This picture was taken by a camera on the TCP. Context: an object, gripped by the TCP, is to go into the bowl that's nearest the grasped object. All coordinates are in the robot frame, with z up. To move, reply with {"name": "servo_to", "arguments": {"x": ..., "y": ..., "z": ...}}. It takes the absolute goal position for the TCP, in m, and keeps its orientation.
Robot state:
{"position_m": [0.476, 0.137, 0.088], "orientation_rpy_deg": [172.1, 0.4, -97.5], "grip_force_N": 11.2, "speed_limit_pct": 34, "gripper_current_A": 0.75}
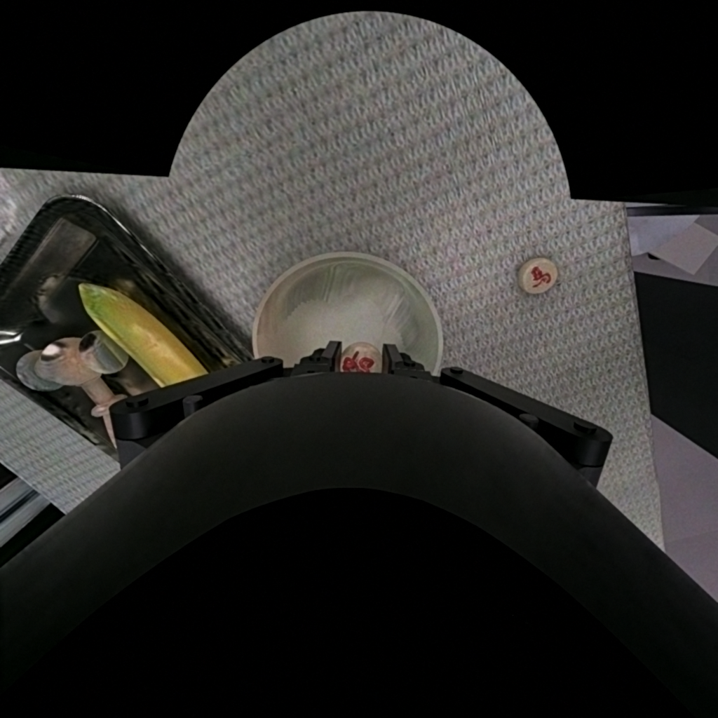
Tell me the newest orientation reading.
[172.1, 0.4, -97.5]
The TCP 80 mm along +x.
{"name": "servo_to", "arguments": {"x": 0.556, "y": 0.137, "z": 0.088}}
